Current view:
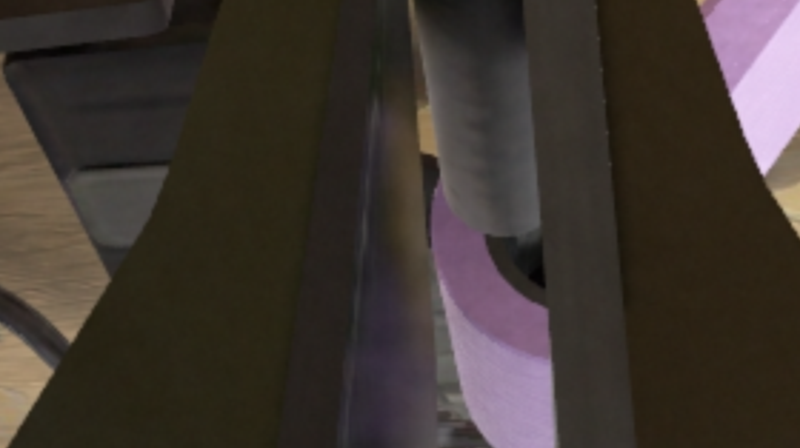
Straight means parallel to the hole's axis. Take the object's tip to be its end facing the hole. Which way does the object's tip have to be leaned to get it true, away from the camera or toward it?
Away

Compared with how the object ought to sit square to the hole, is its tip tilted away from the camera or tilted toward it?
Toward it

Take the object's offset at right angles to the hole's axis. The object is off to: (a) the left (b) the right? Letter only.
a

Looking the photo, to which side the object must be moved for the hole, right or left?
Right

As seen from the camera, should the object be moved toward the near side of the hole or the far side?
far
